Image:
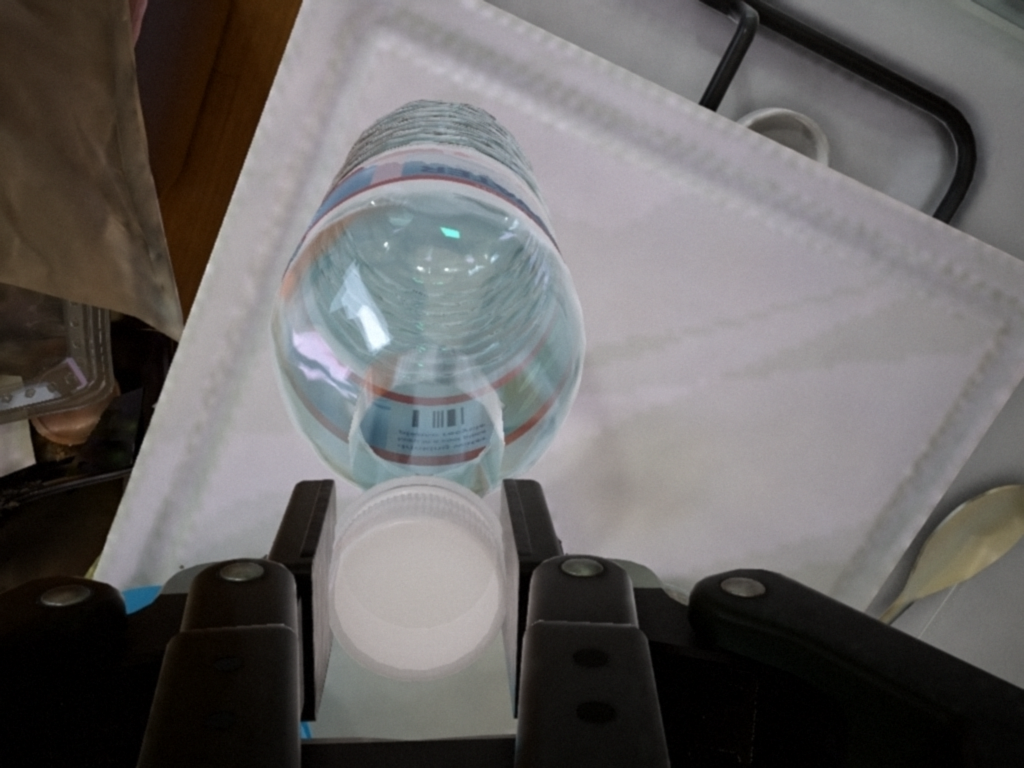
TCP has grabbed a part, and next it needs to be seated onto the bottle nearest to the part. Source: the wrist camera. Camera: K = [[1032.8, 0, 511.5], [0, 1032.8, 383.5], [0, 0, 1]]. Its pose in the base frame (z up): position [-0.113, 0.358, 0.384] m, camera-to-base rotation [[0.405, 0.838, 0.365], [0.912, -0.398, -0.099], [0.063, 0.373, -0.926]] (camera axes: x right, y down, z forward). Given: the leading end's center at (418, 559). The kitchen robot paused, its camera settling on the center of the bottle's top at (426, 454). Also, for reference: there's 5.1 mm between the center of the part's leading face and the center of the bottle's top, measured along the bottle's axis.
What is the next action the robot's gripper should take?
Swing the part's rear end 7° to the far side, pivoting on its leading end. Move the part 0.0006 m right and 0.0161 m to the near side. Then guide it straight on.
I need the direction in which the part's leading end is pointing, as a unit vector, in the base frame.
[0.12, -0.06, -0.99]
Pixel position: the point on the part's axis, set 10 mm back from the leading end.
(417, 587)
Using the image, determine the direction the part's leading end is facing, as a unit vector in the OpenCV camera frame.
[-0.07, -0.25, 0.97]
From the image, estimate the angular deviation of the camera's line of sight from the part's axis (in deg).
24°
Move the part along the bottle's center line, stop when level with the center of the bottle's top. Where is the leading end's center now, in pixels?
(419, 543)
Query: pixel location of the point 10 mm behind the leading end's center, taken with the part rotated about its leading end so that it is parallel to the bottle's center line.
(417, 595)
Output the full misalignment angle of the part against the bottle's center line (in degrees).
7°
